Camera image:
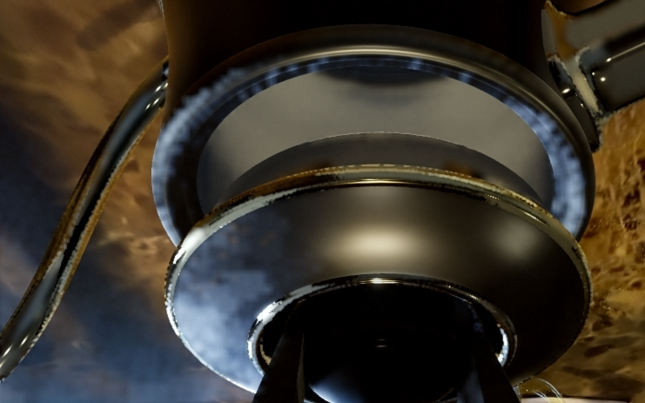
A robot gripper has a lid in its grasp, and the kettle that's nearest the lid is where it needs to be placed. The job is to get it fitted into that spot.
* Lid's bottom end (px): (384, 262)
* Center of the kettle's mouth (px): (380, 227)
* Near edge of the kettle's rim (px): (380, 59)
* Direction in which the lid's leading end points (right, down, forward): [-0.05, -0.79, 0.61]
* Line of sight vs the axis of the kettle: 50 degrees
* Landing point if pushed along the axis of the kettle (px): (384, 227)
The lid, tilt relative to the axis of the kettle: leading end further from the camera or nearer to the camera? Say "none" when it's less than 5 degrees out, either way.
none
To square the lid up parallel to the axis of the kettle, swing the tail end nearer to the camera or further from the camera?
Further
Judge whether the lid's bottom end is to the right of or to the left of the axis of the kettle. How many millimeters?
0.9 mm right
